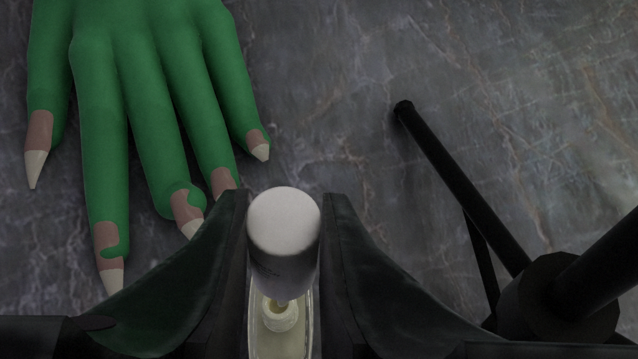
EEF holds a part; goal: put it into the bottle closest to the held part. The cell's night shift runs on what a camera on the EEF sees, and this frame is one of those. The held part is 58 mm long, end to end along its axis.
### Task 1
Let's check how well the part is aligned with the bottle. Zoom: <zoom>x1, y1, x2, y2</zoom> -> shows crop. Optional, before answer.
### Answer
<zoom>240, 249, 350, 359</zoom>
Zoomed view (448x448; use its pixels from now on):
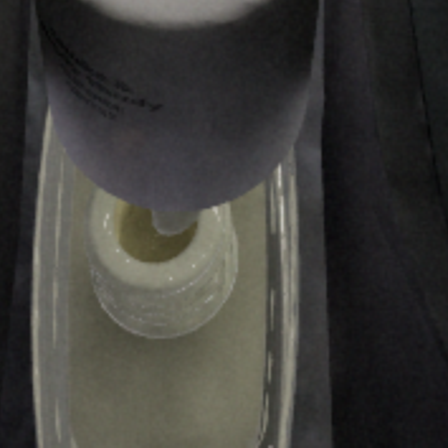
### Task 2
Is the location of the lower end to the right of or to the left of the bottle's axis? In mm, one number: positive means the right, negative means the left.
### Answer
2.2
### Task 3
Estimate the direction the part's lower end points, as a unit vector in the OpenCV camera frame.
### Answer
[-0.04, 0.45, 0.89]
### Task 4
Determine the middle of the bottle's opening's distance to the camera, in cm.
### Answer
21.0 cm
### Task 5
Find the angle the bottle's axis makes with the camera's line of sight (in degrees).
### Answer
14
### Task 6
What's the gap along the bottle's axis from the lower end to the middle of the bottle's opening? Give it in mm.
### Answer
Unclear from nearly end-on: probably 12 to 34 mm. A side view would settle it.
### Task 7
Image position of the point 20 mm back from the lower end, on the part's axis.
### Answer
(178, 123)
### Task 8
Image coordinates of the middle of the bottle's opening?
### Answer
(156, 217)
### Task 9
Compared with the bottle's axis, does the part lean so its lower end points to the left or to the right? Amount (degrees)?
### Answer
1° left
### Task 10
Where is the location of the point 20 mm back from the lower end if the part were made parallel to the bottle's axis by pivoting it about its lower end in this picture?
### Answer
(173, 134)
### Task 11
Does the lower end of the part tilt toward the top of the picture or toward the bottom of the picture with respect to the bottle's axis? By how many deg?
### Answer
2° down
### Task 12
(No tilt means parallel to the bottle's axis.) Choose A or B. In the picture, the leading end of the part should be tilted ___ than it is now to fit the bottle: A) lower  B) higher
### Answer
B
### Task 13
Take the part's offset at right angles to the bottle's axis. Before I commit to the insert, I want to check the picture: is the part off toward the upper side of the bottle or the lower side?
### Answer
It's off toward the lower side in the picture.
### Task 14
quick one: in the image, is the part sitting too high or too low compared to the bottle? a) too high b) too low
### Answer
b
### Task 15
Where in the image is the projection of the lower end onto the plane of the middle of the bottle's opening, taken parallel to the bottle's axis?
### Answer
(184, 284)
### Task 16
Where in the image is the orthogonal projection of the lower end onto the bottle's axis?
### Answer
(148, 143)
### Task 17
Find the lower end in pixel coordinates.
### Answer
(179, 216)
